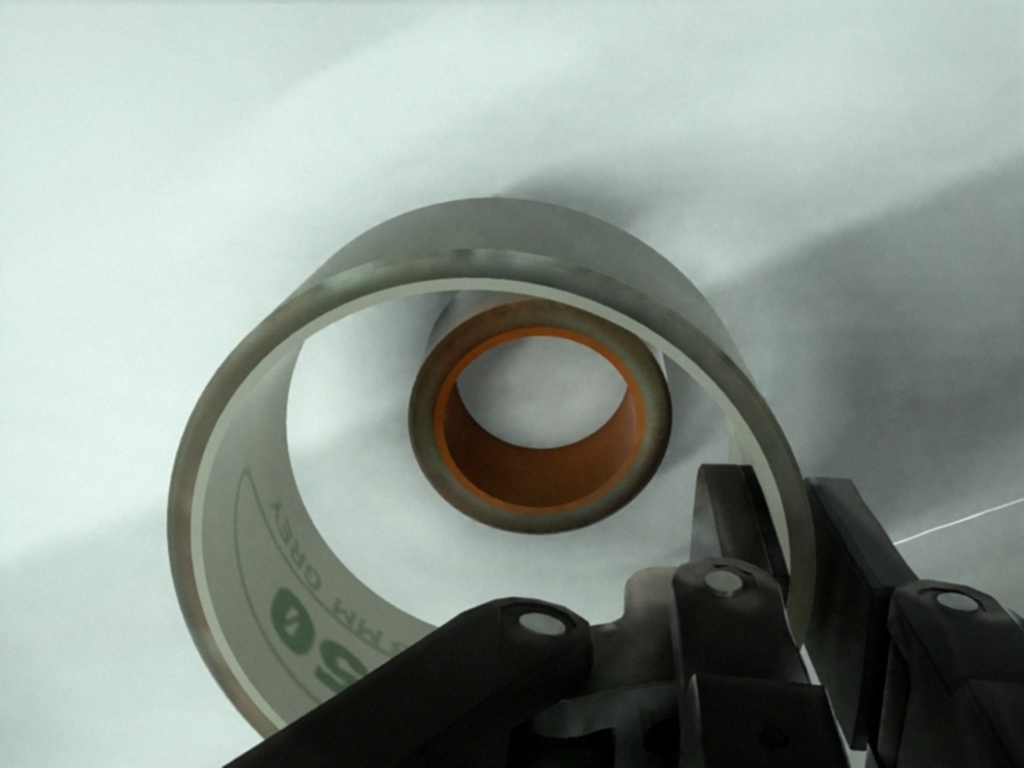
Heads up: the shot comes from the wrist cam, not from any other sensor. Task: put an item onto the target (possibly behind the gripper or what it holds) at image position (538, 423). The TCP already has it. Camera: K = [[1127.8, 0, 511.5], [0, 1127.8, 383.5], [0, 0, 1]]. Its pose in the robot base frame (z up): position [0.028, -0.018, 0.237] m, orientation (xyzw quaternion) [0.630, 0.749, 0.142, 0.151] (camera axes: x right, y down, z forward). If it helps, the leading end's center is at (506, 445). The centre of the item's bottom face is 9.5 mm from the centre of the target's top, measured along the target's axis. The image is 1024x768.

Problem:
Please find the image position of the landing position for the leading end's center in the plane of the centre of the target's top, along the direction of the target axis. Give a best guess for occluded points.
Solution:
(508, 422)
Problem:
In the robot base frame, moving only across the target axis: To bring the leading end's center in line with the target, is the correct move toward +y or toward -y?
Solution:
+y
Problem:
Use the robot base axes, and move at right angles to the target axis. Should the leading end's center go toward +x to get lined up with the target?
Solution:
no
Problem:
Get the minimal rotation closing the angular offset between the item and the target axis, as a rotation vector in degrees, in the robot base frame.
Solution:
[-1, 7, 0]
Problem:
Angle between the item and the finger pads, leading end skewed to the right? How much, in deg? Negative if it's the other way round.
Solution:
-1
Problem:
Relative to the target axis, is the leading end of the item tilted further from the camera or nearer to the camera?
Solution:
further
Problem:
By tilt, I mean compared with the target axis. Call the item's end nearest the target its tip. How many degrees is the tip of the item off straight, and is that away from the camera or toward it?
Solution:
7°, away from the camera
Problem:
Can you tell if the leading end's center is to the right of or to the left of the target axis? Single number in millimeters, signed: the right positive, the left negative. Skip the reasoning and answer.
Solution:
-5.4
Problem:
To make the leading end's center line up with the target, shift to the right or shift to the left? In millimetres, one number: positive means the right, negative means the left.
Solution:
5.4
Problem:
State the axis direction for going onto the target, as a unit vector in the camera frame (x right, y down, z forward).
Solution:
[0.05, -0.40, 0.91]
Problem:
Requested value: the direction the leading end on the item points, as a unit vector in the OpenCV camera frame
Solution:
[0.05, -0.29, 0.95]
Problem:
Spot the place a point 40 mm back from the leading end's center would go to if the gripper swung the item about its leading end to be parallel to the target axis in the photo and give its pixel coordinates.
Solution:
(491, 574)
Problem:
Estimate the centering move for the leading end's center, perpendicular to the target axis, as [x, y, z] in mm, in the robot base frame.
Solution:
[-0.7, 5.4, 0.0]
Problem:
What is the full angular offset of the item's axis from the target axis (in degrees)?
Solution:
7 degrees
